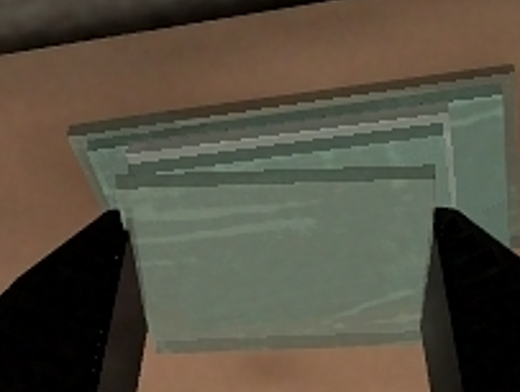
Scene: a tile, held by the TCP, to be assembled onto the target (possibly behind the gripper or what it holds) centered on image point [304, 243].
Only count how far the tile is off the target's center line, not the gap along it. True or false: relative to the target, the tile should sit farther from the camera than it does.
True
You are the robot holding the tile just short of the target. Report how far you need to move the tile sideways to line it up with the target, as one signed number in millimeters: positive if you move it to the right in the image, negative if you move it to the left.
+4 mm
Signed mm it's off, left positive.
4 mm
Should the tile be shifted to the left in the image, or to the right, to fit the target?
It should be shifted to the right.
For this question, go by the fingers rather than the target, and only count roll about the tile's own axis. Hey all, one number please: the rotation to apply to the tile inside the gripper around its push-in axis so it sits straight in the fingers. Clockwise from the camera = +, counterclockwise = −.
2°
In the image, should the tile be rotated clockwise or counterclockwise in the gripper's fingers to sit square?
clockwise
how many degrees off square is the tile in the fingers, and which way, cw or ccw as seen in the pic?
2° ccw
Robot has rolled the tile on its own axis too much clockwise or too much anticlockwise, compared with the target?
clockwise
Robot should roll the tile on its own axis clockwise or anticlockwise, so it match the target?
anticlockwise
